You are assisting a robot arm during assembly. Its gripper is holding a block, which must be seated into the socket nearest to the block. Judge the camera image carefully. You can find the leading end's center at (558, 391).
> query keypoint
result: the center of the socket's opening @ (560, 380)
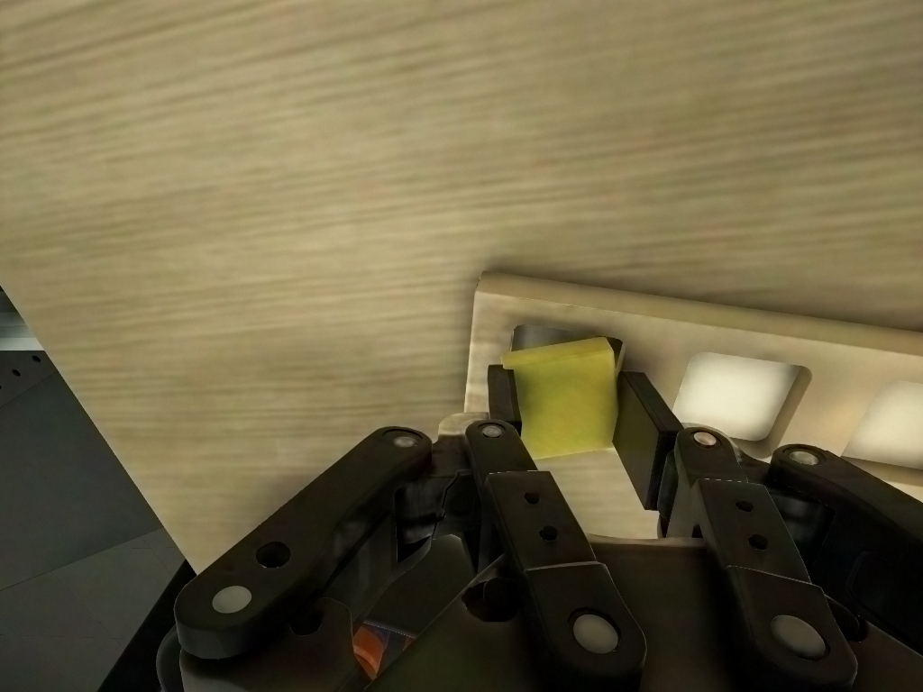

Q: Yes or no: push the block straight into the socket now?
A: No. Tilt the block's rear end 11° to the left and 12° further from the camera, pivoting on its leading end. Roll it 15° clockwise, as seen from its rear end. Move the block 1.6 mm further from the camera. Then push it straight in.

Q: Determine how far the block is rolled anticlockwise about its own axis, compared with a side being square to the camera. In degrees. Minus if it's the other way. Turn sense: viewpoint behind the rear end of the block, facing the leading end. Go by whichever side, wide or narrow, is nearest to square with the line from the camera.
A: -9

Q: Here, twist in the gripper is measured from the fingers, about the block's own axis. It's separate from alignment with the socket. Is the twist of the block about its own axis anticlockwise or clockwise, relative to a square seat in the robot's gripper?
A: anticlockwise

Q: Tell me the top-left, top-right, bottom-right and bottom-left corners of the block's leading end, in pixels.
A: (499, 352), (605, 334), (614, 428), (515, 443)

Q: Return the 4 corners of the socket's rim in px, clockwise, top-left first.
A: (513, 322), (629, 340), (603, 433), (500, 414)

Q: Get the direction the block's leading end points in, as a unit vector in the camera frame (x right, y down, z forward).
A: [0.00, -0.38, 0.92]

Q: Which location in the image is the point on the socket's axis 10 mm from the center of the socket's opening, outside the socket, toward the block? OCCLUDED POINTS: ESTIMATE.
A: (558, 400)

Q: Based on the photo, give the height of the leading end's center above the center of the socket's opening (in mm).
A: 7.8

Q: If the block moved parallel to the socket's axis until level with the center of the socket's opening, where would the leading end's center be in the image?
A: (560, 375)

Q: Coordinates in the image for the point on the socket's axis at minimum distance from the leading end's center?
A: (559, 395)

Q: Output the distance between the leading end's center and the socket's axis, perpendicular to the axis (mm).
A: 1.6
